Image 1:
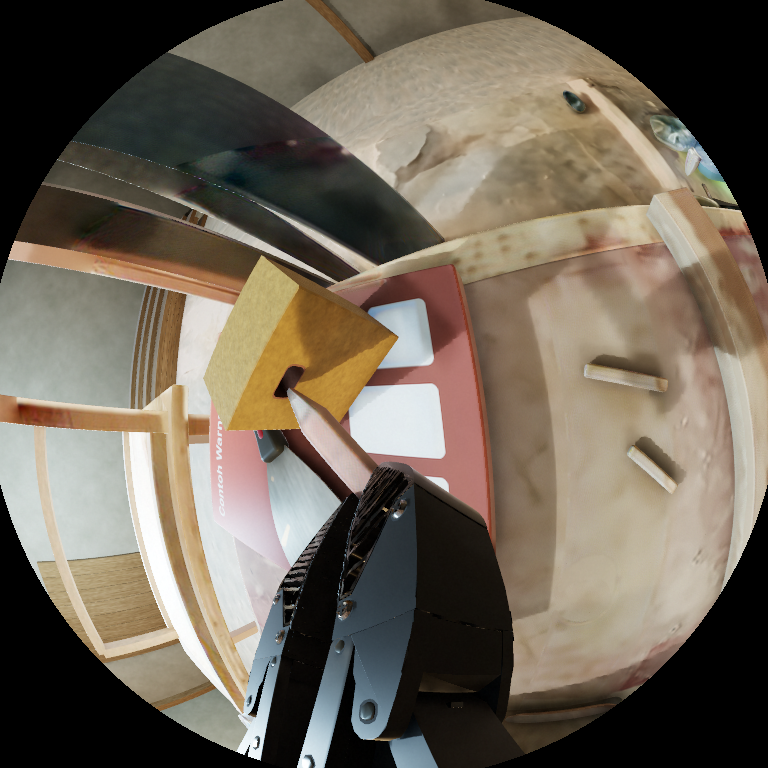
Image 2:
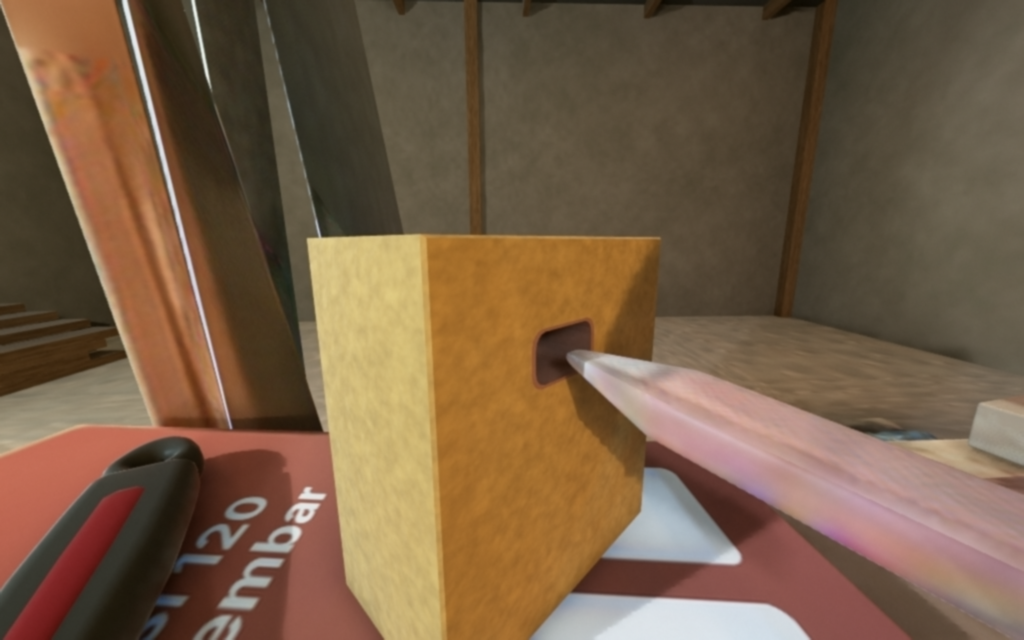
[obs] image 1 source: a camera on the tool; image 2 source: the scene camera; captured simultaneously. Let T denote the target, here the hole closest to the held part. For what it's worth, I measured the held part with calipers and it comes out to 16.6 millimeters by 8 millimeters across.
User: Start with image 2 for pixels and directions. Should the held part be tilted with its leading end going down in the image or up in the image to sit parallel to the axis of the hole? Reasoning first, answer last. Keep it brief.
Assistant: Leading end at (570, 354)
50 mm back along its center line: (920, 514)
If it were straight, that would be at (941, 442)
The difference has a component of 75.0 px down in the image
At about 9.1 px/mm, that's 75.0 / 9.1 = 8.2 mm
Its back end leans asin(8.2 / 50) = 9° that way, so its leading end points up in the image
So: down
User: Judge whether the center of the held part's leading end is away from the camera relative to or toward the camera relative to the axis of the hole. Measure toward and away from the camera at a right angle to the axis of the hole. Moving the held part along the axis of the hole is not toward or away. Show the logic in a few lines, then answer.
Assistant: Image 2: leading end at (570, 354), hole at (565, 351)
Image 1: leading end at (288, 389), hole at (288, 382)
Let g be the gap along the axis, d the offset away from image 2's camera, and s the offset downward in image 2
s ≈ 0.3 mm
In image 2 it looks 1.0 mm out along the axis: 0.83 g + 0.56 d = 1.0
In image 1 it looks -2.2 mm across the axis (right is positive): 0.98 d + 0.22 s = -2.2
Solving: g = 2.8 mm, d = -2.3 mm
So: toward
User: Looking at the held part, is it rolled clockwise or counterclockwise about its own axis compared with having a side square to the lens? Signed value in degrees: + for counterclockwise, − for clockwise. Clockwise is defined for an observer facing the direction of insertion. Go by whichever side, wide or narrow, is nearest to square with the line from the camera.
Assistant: 28
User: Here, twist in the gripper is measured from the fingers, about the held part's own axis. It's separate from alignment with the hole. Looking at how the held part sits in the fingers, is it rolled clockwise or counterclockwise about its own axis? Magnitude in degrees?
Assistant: counterclockwise, 4 deg
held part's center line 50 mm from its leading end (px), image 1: (353, 466)
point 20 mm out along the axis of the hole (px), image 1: (309, 408)
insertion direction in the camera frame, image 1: [-0.66, -0.61, 0.44]
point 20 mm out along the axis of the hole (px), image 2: (659, 373)
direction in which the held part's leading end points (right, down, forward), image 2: [-0.66, -0.29, 0.69]
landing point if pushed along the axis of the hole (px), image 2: (559, 351)
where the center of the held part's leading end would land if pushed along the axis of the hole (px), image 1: (286, 385)
